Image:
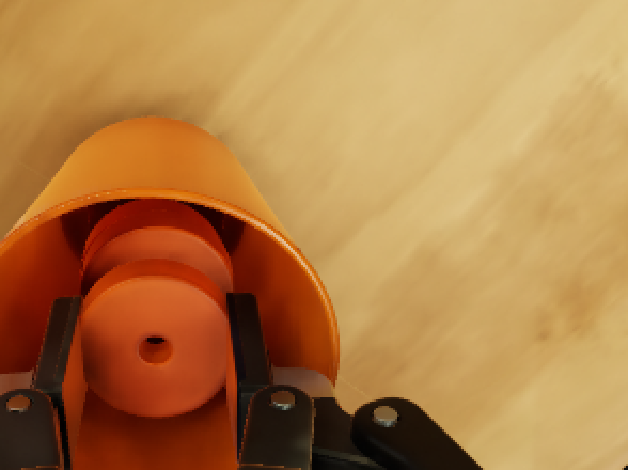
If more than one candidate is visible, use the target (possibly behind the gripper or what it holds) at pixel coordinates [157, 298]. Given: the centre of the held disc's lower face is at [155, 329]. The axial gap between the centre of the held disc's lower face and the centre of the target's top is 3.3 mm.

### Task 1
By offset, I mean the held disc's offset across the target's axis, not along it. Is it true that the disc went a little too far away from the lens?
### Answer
Yes

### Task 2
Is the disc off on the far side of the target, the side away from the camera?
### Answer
Yes

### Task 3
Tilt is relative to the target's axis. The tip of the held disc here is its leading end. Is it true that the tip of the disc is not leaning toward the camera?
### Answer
Yes

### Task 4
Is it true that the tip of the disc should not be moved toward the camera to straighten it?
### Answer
No

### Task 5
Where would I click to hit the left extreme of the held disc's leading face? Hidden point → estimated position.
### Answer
[77, 328]

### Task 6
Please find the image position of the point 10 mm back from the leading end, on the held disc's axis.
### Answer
[155, 350]

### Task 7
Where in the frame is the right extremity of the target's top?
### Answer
[236, 299]

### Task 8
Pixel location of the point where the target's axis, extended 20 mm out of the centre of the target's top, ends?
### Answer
[156, 345]

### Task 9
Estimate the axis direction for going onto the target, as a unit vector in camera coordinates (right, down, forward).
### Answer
[0.03, -0.54, 0.84]

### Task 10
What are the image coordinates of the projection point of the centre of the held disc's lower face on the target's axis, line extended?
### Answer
[157, 305]

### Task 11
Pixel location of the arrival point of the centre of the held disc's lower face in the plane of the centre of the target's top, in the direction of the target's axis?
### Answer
[156, 322]
